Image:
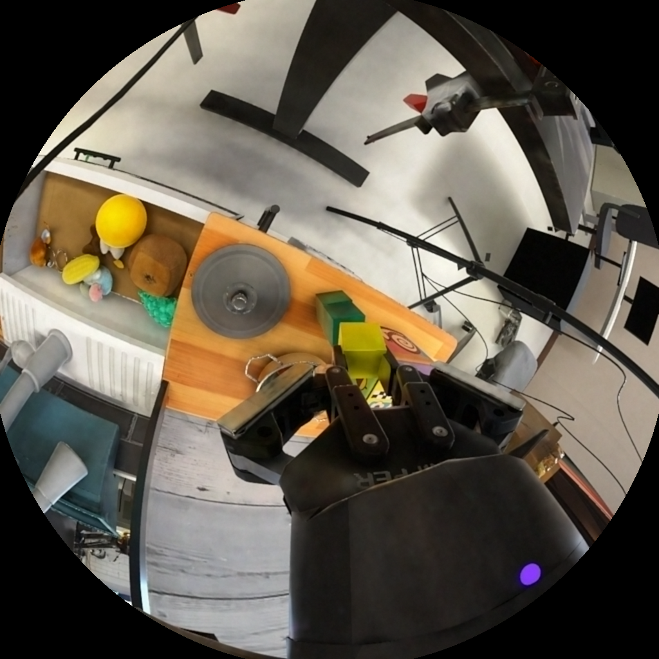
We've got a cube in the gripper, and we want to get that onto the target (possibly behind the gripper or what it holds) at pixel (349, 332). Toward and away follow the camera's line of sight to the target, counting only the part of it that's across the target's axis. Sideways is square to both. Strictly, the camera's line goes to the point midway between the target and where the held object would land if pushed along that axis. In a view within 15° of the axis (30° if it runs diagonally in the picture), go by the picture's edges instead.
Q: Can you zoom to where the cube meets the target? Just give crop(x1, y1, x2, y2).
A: crop(300, 260, 420, 380)
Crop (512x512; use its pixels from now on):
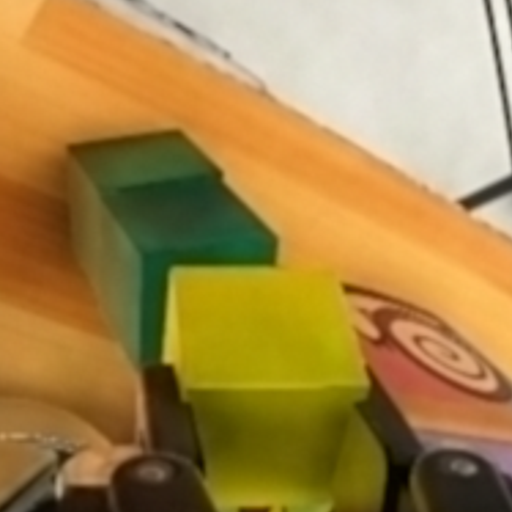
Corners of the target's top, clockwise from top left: (140, 254), (281, 235), (269, 358), (138, 381)
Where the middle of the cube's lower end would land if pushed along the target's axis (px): (204, 279)
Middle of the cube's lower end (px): (245, 331)
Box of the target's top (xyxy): [138, 235, 281, 381]
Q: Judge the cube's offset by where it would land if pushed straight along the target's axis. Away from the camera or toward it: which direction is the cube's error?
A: Toward the camera.
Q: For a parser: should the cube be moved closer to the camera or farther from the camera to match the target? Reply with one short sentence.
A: It should be moved farther from the camera.
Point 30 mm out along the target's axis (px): (270, 392)
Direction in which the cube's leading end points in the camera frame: [-0.03, -0.66, 0.75]
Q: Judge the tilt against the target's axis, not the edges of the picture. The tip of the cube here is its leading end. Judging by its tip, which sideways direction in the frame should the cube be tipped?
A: Left
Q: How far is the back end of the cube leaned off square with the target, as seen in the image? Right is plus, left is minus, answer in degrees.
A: -19°
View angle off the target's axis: 38°
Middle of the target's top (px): (209, 309)
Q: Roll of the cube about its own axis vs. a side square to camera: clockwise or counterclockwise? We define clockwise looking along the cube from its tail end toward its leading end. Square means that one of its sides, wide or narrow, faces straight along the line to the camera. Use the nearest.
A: Clockwise
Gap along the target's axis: 20.1 mm
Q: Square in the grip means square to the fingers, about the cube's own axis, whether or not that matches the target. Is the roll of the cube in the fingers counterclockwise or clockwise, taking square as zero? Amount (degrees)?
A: Clockwise, 1°
